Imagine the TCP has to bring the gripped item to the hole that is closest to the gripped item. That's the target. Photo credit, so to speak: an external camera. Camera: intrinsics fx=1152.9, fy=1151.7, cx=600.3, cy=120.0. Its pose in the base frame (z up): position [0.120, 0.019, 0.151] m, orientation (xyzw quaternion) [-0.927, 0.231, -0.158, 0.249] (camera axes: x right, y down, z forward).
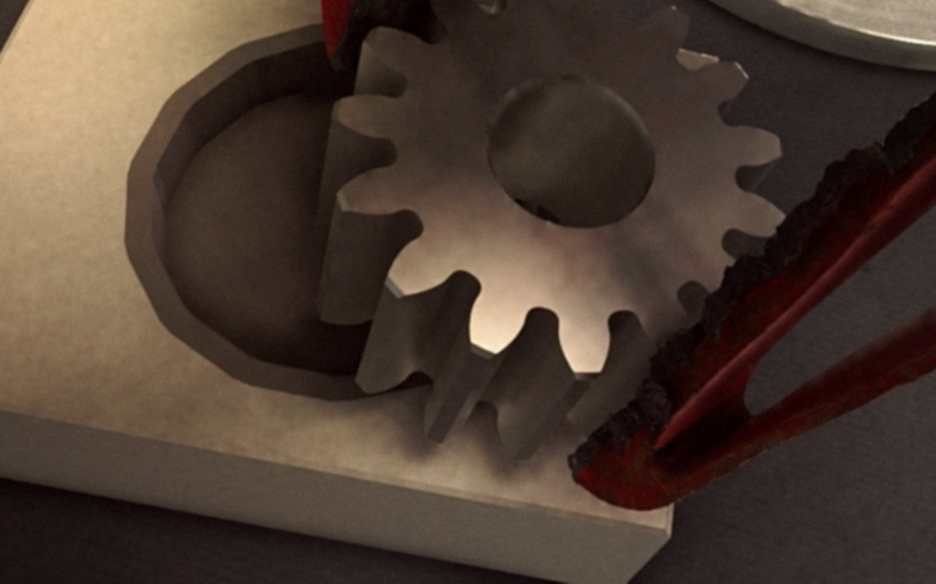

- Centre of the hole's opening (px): (351, 193)
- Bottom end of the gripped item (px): (513, 262)
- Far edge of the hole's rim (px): (376, 41)
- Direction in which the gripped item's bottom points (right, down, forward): [-0.27, 0.51, 0.82]
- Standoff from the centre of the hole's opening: 8.1 mm
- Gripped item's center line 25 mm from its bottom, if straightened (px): (545, 142)
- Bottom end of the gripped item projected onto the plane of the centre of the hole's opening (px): (505, 293)
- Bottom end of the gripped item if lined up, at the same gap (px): (351, 158)
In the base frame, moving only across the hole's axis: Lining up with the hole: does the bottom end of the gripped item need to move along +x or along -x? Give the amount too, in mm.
-x, 10.1 mm
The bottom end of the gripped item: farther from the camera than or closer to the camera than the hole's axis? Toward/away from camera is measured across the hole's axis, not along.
Closer
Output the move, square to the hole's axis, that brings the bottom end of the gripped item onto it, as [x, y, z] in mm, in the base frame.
[-10.1, 19.2, 0.0]
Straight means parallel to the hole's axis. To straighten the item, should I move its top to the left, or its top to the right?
Top to the left
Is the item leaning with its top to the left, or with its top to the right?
Top to the right
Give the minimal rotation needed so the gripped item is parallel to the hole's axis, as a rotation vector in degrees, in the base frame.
[-4, -4, 0]
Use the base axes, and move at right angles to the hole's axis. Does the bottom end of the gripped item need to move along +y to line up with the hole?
Yes
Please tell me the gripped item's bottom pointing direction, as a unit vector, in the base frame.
[-0.07, 0.07, -1.00]
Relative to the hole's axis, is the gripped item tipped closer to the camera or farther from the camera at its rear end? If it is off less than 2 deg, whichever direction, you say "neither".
neither
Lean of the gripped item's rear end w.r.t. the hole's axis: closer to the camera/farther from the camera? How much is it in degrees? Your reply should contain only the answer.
Closer, 1 deg
